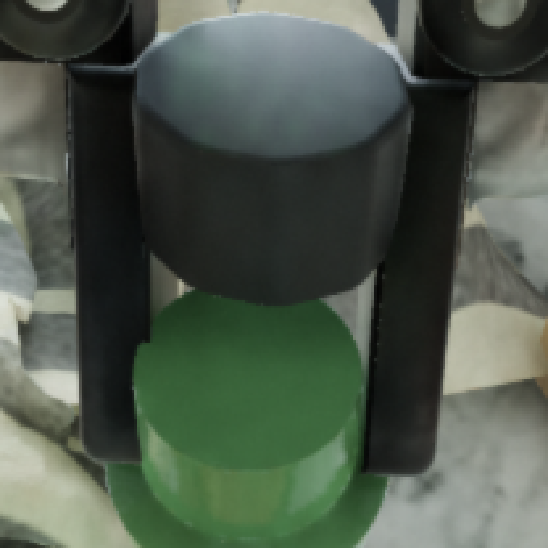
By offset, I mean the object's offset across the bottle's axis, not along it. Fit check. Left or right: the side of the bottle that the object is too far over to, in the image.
Right
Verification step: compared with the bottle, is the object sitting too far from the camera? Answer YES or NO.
YES
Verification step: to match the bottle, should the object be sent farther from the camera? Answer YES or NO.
NO
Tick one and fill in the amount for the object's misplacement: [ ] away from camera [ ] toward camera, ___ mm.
Away from camera, 11.3 mm
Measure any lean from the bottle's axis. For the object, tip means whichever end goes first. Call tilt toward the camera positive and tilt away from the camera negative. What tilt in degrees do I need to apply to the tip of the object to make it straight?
-10°
